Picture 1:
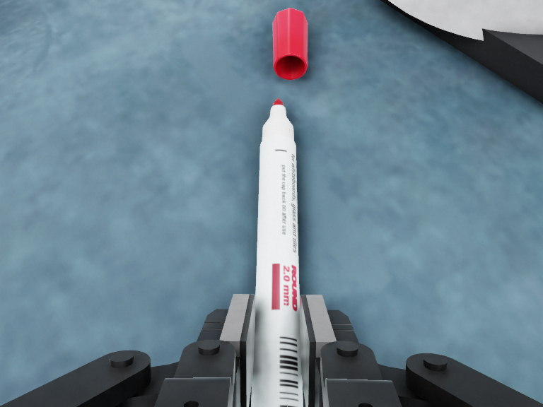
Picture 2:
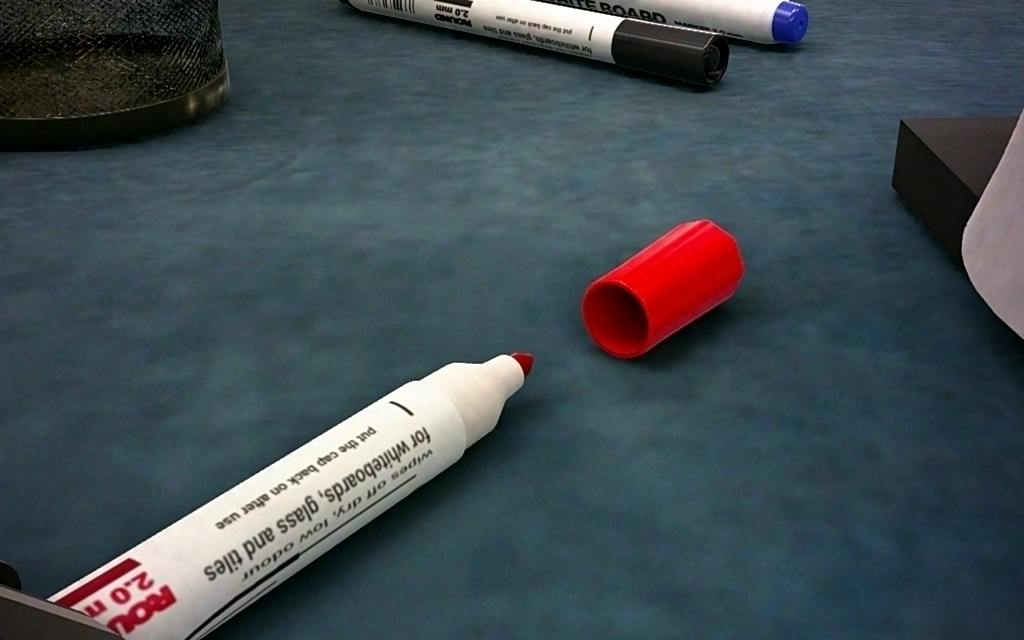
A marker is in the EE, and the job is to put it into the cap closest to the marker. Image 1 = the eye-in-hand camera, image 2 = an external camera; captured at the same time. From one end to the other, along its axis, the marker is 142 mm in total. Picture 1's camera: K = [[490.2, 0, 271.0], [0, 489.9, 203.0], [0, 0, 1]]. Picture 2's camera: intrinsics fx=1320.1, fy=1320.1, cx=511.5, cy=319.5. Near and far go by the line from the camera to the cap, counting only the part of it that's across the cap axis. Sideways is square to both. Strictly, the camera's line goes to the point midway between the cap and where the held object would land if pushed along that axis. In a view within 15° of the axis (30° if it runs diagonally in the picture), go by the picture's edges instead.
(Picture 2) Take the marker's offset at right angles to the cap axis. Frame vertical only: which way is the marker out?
Toward the top
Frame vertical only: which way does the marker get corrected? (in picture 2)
Toward the bottom
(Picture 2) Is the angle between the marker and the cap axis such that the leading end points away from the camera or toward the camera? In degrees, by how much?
0°
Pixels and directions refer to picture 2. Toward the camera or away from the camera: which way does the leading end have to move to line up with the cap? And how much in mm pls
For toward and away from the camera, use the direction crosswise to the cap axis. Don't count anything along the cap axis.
toward, 5.0 mm
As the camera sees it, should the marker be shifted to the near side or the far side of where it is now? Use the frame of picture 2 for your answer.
the near side
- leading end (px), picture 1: x=278, y=99
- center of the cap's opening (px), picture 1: x=290, y=67
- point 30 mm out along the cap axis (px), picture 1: x=290, y=116
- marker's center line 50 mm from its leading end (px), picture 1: x=277, y=195
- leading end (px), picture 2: x=530, y=358
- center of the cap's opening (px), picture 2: x=616, y=319
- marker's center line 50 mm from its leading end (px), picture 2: x=323, y=492
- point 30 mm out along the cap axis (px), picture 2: x=513, y=387
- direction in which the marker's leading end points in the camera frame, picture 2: [0.60, -0.36, 0.71]
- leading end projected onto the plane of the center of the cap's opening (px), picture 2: x=591, y=319
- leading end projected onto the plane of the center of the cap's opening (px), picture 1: x=278, y=70
